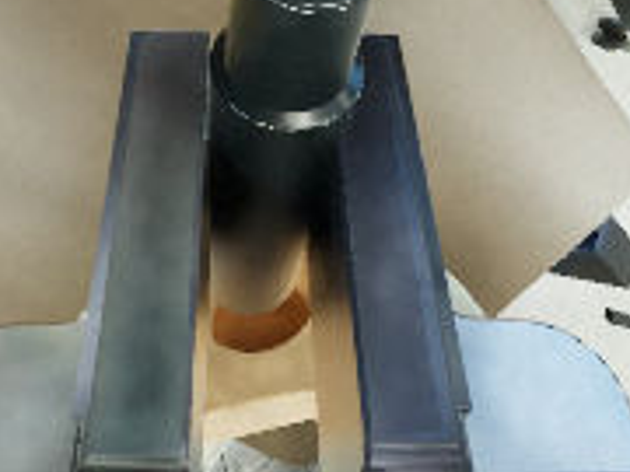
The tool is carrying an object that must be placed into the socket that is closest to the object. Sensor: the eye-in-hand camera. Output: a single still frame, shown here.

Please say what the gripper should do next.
Tilt the object's rear end 7° left and 5° down in the image, pivoting on its leading end. Then guide it straight in.
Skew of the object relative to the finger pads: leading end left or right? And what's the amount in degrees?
Left, 2°
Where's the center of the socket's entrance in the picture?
(252, 281)
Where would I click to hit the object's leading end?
(249, 268)
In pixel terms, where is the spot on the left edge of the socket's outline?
(186, 282)
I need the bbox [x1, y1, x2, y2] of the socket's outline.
[186, 217, 318, 352]
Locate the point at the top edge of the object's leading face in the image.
(250, 224)
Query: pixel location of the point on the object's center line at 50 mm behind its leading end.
(296, 17)
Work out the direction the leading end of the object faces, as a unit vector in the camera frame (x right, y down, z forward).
[-0.09, 0.60, 0.80]
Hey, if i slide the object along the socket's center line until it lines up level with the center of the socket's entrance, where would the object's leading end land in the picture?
(252, 281)
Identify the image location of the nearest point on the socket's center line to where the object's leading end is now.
(250, 268)
